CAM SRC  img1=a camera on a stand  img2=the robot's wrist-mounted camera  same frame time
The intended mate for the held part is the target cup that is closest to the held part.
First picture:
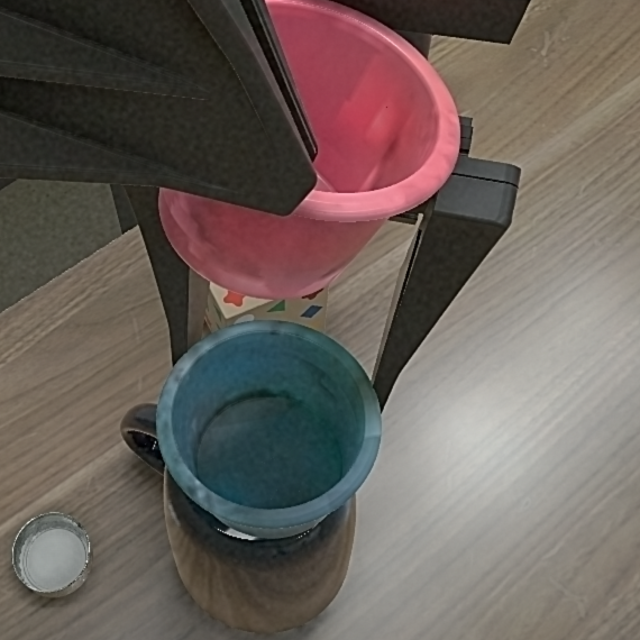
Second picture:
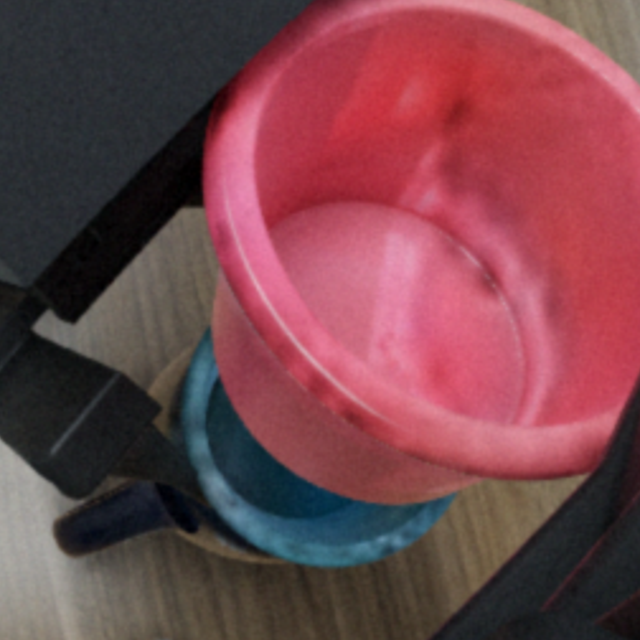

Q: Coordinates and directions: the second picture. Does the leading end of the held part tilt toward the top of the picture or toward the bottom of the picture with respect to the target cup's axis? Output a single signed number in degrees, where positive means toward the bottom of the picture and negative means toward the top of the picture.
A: 17
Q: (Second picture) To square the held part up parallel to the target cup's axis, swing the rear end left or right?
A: Left
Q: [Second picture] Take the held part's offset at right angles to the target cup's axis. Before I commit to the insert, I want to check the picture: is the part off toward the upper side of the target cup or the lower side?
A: It's off toward the upper side in the picture.
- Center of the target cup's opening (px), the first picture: (266, 415)
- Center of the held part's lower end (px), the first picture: (256, 218)
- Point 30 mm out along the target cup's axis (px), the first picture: (266, 377)
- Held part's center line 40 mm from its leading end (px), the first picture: (302, 109)
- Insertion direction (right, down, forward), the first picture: [0.12, 0.53, 0.84]
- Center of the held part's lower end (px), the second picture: (375, 344)
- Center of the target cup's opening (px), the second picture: (334, 415)
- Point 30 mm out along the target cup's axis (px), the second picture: (367, 407)
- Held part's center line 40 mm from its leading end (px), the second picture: (476, 217)
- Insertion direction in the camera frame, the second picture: [-0.38, 0.23, 0.90]
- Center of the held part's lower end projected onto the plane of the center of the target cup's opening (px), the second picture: (271, 390)
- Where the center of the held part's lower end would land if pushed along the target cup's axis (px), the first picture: (260, 370)
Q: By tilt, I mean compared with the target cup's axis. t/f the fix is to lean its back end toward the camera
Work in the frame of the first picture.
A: true
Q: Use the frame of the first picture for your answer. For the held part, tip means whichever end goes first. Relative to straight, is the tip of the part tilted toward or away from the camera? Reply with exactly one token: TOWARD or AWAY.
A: TOWARD
